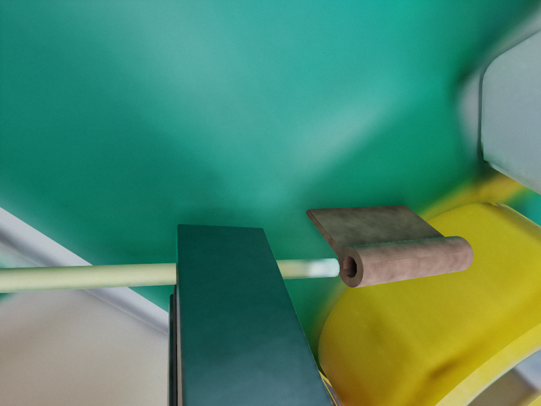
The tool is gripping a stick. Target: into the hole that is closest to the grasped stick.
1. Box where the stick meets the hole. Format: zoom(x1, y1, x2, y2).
zoom(270, 220, 370, 320)
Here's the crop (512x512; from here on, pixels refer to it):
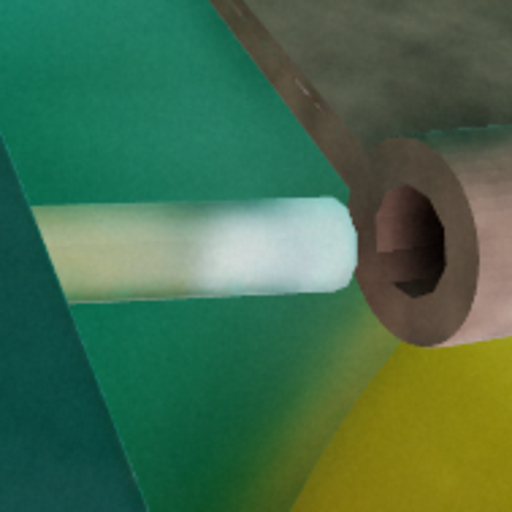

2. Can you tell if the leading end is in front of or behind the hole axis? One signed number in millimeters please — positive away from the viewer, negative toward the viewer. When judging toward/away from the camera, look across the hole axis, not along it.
5.0

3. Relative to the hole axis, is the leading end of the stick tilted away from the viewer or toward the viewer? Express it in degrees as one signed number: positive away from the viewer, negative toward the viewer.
-5

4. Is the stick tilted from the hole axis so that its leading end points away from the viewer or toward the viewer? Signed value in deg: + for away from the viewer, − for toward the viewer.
-5

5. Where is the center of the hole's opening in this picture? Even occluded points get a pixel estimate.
[409, 241]

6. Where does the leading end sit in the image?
[333, 244]

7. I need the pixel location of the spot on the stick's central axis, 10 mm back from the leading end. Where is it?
[176, 250]

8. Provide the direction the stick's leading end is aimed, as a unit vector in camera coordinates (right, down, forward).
[0.94, 0.03, 0.34]

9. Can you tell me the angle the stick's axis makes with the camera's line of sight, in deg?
60°

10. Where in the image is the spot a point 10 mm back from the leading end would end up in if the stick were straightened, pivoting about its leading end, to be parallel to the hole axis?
[185, 262]

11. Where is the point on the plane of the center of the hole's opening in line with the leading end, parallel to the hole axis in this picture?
[355, 241]
